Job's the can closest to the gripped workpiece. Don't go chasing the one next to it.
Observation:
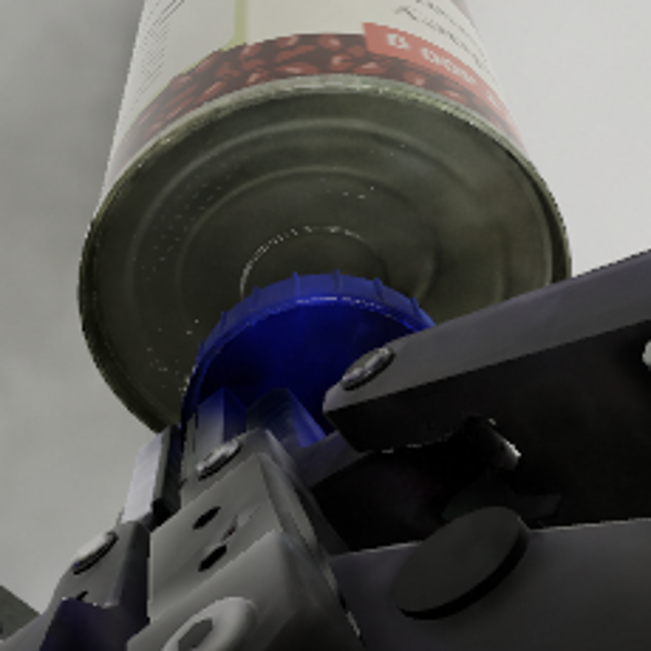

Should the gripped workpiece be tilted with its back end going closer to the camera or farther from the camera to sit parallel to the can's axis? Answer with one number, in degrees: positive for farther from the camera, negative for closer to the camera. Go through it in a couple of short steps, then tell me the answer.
If it were straight, the gripped workpiece would be seen about 41° from end-on
It's seen about 26° from end-on
Its back end leans 41 - 26 = 15° closer to the camera, so its leading end points farther from the camera
Answer: 15
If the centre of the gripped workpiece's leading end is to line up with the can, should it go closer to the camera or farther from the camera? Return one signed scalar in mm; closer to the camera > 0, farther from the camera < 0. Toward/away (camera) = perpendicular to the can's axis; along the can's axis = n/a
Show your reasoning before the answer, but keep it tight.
Leading end at (322, 395), can at (318, 311)
Gap along the axis ≈ 15.3 mm
Pushed straight in, it lands at (318, 331)
Its miss has a component of 20.0 px farther from the camera
Scale that way ≈ 5.15 px/mm
Offset = 20.0 / 5.15 = 3.9 mm
Answer: 3.9
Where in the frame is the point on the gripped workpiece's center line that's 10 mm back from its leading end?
(325, 427)
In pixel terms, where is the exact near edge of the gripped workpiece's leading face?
(313, 268)
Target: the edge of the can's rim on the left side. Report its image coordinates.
(87, 329)
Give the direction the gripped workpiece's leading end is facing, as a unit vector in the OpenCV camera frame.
[0.11, -0.42, 0.90]
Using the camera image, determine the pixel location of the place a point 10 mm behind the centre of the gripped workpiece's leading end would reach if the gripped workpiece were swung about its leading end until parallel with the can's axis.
(326, 442)
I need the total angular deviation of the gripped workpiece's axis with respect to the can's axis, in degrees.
14
